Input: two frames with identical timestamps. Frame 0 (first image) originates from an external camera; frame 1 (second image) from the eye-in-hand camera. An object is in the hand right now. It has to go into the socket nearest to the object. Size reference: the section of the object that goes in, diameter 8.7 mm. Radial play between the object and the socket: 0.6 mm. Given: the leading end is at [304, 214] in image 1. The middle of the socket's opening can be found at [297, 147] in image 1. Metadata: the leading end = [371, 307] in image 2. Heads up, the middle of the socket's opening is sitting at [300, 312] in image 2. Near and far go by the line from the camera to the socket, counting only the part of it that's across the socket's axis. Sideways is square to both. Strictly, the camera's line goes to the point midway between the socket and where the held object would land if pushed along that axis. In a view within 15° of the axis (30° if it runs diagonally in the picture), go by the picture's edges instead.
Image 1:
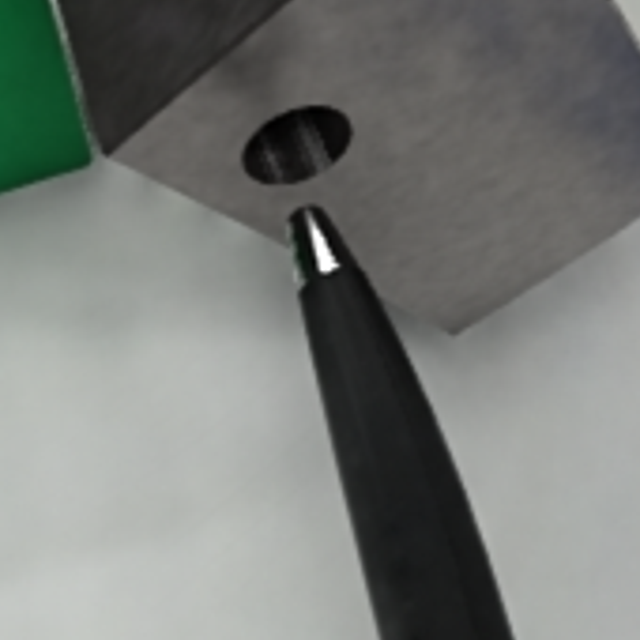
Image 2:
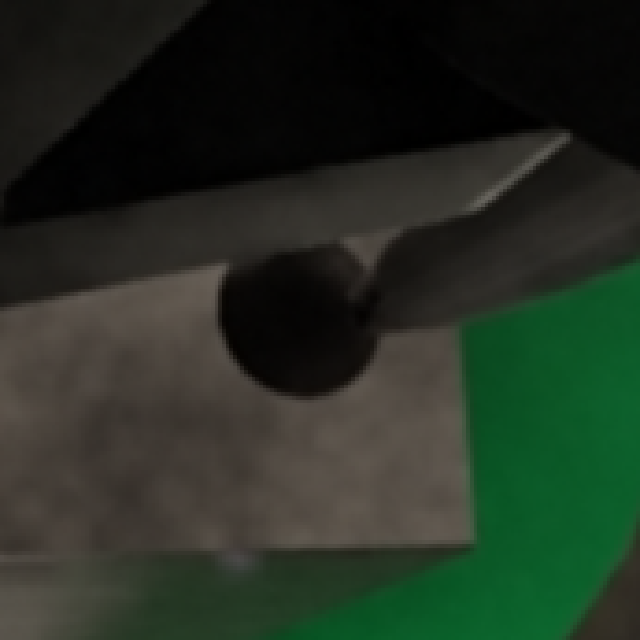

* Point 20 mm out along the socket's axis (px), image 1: [381, 354]
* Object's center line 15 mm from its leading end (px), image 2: [486, 246]
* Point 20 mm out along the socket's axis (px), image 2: [449, 226]
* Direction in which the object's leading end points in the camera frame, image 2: [-0.56, 0.28, 0.78]
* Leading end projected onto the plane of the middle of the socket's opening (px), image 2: [322, 334]
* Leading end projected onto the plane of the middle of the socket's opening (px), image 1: [277, 150]
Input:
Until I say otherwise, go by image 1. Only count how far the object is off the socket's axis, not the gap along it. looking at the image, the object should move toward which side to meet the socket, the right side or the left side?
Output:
the right side
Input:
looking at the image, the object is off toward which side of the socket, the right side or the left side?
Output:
the left side
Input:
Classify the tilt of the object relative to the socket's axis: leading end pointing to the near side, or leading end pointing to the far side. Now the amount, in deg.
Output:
1 degree to the far side
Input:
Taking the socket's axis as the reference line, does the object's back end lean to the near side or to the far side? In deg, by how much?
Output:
1 degree to the near side
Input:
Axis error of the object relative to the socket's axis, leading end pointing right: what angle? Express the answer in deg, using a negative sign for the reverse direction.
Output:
0
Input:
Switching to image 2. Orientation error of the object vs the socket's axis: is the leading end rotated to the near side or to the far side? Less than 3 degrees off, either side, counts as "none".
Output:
none
